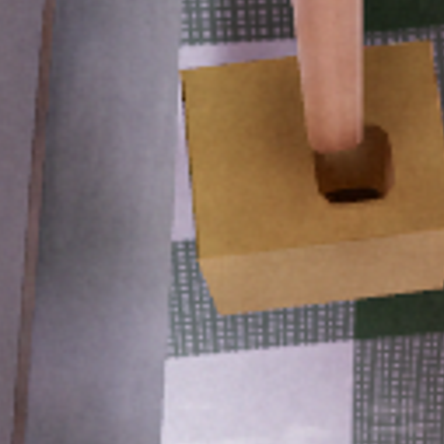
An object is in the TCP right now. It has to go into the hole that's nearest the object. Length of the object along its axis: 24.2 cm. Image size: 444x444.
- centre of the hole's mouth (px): (353, 163)
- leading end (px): (333, 126)
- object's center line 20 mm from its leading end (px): (330, 77)
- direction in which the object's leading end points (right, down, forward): [0.02, 0.37, 0.93]
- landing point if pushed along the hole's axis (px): (334, 133)

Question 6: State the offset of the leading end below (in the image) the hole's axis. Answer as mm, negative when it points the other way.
-3.5

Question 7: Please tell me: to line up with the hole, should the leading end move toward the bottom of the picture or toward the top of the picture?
down

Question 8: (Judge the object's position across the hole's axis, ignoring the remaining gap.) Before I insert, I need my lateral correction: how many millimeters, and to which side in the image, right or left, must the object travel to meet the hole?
2.2 mm, right

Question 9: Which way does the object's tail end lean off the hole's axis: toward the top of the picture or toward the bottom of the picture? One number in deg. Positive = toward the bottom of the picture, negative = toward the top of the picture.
0
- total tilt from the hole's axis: 0 degrees
